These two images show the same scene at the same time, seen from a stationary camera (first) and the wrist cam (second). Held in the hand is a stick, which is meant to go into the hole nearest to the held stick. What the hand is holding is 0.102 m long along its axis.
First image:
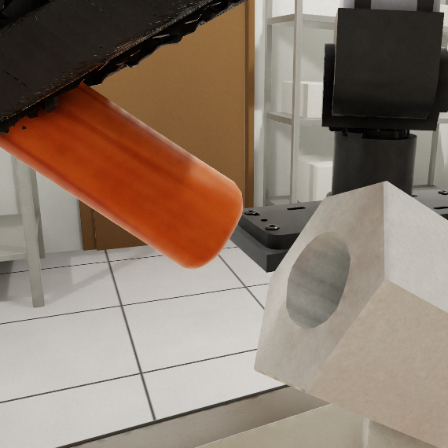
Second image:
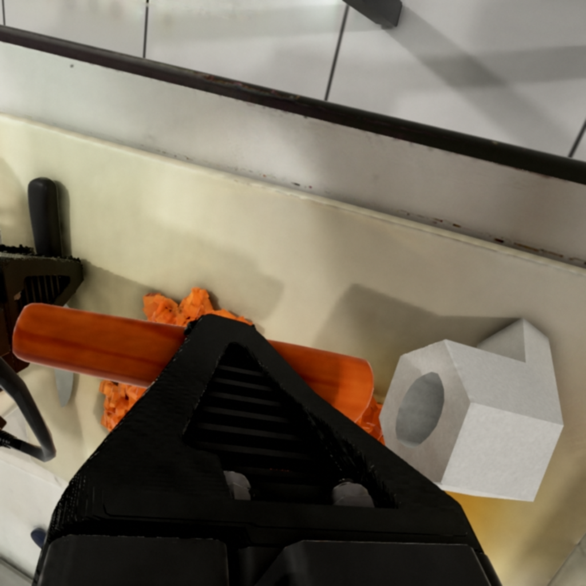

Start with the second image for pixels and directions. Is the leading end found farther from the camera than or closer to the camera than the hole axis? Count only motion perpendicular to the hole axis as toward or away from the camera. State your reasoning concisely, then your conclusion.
The second image: leading end at [357, 396], hole at [418, 410]
The first image: leading end at [223, 234], hole at [315, 278]
Let g be the gap along the axis, d the offset away from the second image's camera, and s the offset downward in the second image
s ≈ 0.0 mm
In the second image it looks 19.7 mm out along the axis: 0.83 g + 0.56 d = 19.7
In the first image it looks 0.6 mm across the axis (down is positive): 0.87 d - 0.49 s = 0.6
Solving: g = 23.3 mm, d = 0.7 mm
So: farther

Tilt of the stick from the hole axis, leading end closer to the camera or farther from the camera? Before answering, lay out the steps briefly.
Leading end at [357, 396]
50 mm back along its center line: [214, 368]
If it were straight, that would be at [212, 362]
The difference has a component of 2.6 px closer to the camera
At about 0.5 px/mm, that's 2.6 / 0.5 = 5.2 mm
Its back end leans asin(5.2 / 50) = 6° that way, so its leading end points farther from the camera
So: farther

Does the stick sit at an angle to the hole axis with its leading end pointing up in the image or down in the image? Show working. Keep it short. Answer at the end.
Leading end at [357, 396]
50 mm back along its center line: [214, 368]
If it were straight, that would be at [212, 362]
The difference has a component of 5.2 px down in the image
At about 3.42 px/mm, that's 5.2 / 3.42 = 1.5 mm
Its back end leans asin(1.5 / 50) = 2° that way, so its leading end points up in the image
So: up
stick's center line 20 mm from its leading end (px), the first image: [138, 177]
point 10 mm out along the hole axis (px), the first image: [278, 259]
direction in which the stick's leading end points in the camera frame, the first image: [0.76, 0.55, 0.34]
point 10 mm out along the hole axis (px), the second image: [393, 405]
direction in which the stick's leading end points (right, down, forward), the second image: [0.89, 0.25, 0.37]
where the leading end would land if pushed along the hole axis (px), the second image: [416, 410]
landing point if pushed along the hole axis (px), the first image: [315, 281]
